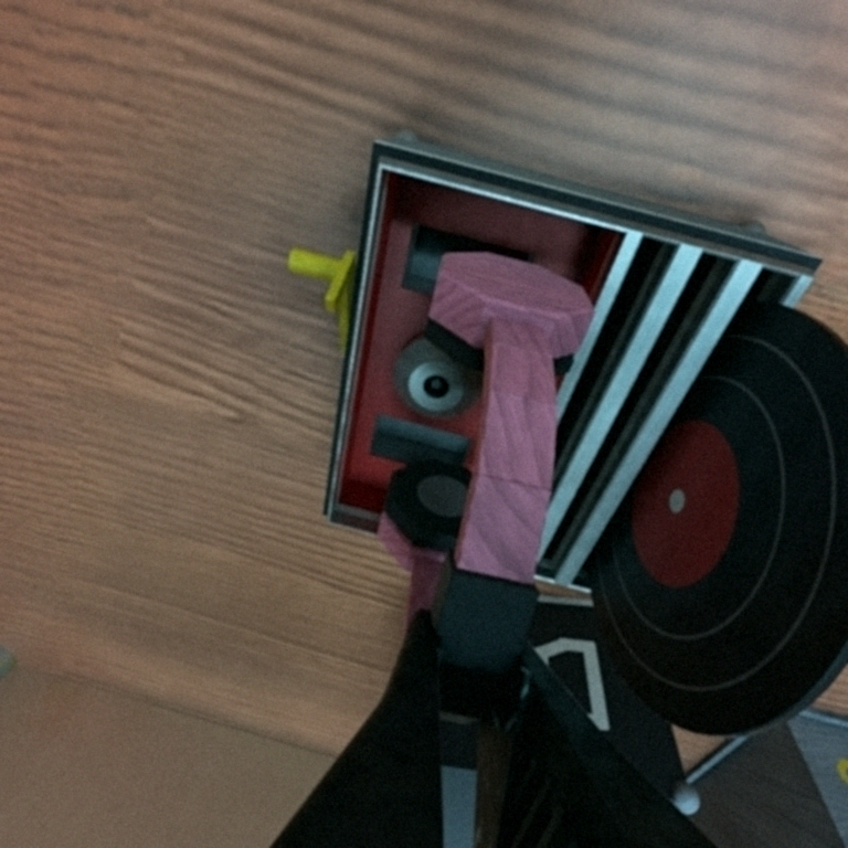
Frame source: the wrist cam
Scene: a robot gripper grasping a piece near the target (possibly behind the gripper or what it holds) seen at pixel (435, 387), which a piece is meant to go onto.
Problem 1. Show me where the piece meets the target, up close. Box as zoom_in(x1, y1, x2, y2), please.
zoom_in(240, 170, 720, 650)
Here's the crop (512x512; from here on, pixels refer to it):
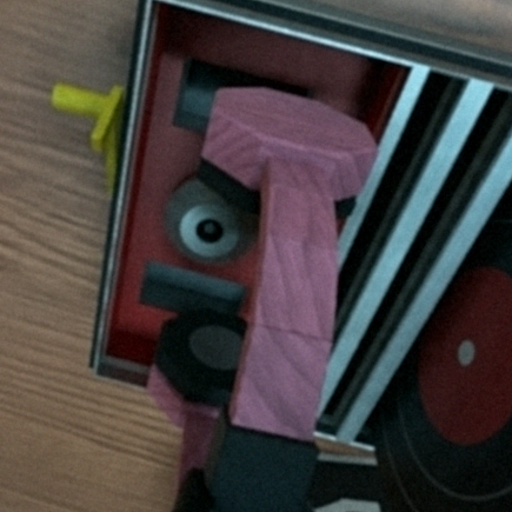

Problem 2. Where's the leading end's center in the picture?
[243, 242]

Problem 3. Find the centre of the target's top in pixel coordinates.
[209, 231]

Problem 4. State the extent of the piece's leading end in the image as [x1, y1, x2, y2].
[185, 85, 324, 353]

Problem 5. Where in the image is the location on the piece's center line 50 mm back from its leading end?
[240, 333]

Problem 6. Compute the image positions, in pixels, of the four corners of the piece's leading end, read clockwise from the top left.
[256, 85], [324, 102], [234, 353], [185, 342]

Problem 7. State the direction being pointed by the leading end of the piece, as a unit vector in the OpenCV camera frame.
[0.09, -0.56, 0.82]

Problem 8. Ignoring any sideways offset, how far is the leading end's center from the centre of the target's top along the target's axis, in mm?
7.7 mm

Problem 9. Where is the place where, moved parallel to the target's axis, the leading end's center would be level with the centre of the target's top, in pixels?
[244, 232]

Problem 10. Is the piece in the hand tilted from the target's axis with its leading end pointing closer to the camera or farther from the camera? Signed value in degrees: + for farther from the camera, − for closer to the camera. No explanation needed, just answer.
-1

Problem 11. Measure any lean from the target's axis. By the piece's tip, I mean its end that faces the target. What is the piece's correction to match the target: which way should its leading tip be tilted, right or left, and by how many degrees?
Right, 3 degrees

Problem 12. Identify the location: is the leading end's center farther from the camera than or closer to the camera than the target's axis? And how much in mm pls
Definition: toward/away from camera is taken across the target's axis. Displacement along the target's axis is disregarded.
Closer, 2.6 mm

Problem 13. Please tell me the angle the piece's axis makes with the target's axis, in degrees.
3°
